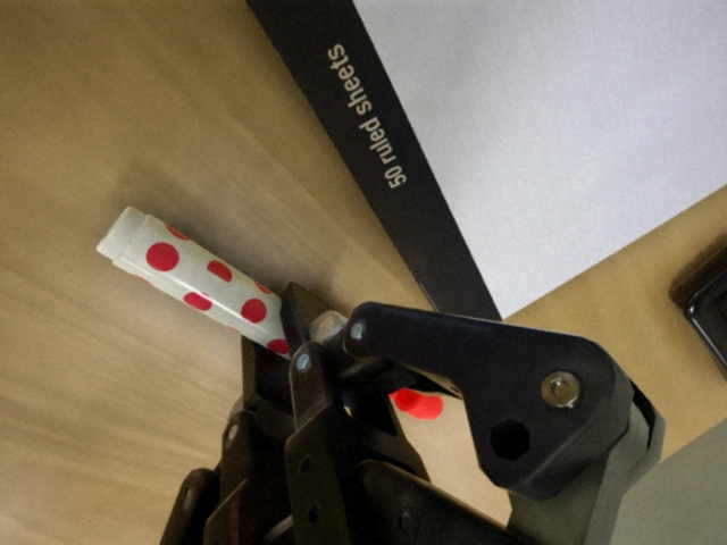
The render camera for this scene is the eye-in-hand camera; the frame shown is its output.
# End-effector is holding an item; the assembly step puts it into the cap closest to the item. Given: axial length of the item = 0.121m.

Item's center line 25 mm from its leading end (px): (352, 369)
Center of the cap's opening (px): (408, 392)
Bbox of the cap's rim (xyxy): [397, 378, 420, 406]
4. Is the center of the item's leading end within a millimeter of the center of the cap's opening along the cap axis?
No
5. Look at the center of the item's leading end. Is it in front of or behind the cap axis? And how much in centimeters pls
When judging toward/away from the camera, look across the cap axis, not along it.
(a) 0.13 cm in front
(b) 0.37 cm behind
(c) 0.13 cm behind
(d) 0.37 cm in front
d
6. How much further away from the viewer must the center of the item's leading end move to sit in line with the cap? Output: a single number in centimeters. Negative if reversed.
0.37
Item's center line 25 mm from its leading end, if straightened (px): (352, 369)
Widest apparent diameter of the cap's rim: 30 px
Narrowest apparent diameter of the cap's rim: 21 px
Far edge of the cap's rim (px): (399, 386)
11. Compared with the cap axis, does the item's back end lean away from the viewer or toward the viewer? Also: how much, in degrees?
1° toward
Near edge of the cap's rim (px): (418, 397)
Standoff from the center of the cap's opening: 1.19 cm
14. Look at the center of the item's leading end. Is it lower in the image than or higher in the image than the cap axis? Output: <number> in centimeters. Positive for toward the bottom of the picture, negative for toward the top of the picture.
0.41
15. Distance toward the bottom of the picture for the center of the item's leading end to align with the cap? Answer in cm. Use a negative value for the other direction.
-0.41
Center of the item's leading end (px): (392, 393)
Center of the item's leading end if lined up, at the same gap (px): (391, 381)
